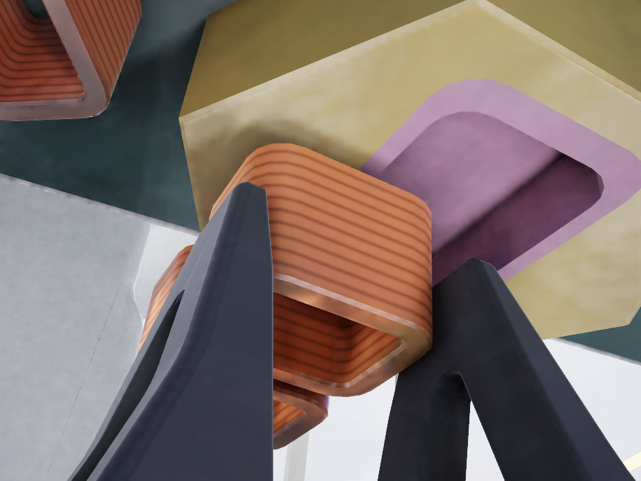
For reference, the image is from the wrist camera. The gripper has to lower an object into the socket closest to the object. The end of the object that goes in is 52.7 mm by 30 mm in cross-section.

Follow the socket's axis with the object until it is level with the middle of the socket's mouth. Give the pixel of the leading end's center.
(283, 223)
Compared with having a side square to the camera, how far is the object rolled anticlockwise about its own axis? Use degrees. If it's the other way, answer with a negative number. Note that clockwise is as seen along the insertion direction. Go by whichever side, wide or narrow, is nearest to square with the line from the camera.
-22
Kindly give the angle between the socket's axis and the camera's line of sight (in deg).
52°
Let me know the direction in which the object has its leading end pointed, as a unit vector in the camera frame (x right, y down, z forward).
[0.11, -0.80, 0.59]
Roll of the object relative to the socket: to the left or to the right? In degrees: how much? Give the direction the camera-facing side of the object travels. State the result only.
Left, 1°
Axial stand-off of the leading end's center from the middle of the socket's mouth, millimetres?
7.7 mm
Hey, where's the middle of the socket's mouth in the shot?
(429, 235)
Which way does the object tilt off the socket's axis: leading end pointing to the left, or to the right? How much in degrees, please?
Left, 1°
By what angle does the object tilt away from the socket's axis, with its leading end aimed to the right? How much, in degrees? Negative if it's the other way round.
-1
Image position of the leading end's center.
(278, 259)
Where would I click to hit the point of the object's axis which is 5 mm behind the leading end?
(275, 283)
